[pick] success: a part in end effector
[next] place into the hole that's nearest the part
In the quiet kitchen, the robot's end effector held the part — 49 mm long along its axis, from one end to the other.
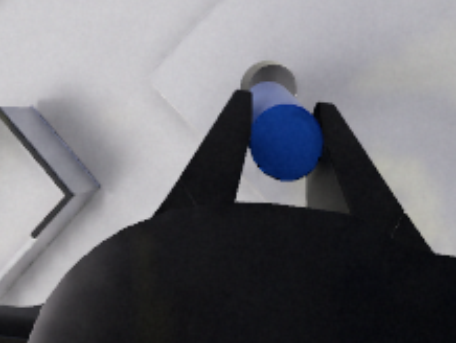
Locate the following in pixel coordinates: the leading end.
(268, 109)
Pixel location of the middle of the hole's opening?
(268, 88)
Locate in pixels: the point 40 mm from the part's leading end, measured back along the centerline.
(282, 134)
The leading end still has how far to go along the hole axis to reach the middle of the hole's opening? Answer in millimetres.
Hard to tell from nearly end-on: about 0 to 14 mm. A side view would help.
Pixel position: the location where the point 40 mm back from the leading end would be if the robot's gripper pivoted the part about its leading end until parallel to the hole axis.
(244, 105)
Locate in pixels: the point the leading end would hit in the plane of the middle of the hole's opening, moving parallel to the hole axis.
(272, 109)
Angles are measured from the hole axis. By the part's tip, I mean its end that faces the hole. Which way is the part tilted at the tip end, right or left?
Left
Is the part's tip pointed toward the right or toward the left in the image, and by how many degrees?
Toward the left, 12°
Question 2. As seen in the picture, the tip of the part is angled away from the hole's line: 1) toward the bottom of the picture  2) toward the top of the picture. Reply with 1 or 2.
2
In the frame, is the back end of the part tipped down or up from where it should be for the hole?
down
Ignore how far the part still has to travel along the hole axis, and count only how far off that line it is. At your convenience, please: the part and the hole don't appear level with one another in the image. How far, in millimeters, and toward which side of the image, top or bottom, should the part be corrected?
Toward the top, 6 mm
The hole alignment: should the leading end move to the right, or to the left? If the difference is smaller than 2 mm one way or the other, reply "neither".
neither
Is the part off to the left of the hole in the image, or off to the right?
It's off to the right.
